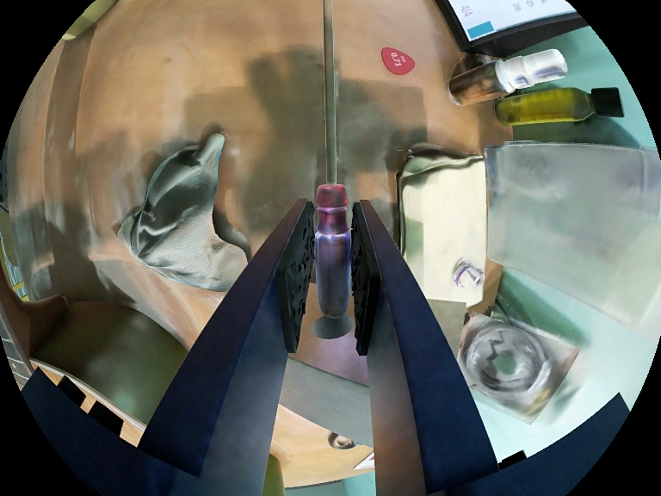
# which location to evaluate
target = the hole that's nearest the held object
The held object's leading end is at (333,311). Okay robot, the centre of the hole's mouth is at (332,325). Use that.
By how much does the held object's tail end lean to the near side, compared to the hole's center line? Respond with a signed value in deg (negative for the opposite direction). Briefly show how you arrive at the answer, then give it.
If it were straight, the held object would be seen about 57° from end-on
It's seen about 54° from end-on
Its tail end leans 57 - 54 = 3° to the near side, so its leading end points to the far side
So: +3
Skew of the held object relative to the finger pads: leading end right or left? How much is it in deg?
Right, 2 degrees
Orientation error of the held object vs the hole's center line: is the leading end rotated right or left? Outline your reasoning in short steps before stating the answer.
Leading end at (333,311)
50 mm back along its center line: (331,203)
If it were straight, that would be at (313,204)
The difference has a component of 18.4 px right
At about 2.58 px/mm, that's 18.4 / 2.58 = 7.1 mm
Its tail end leans asin(7.1 / 50) = 8° that way, so its leading end points left
So: Left
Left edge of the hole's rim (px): (311,329)
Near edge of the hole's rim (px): (335,338)
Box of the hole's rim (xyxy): [311, 313, 353, 339]
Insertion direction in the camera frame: [0.17, 0.94, 0.31]
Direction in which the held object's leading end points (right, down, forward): [0.02, 0.94, 0.35]
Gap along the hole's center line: 5.9 mm
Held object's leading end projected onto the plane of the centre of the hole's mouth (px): (335,321)
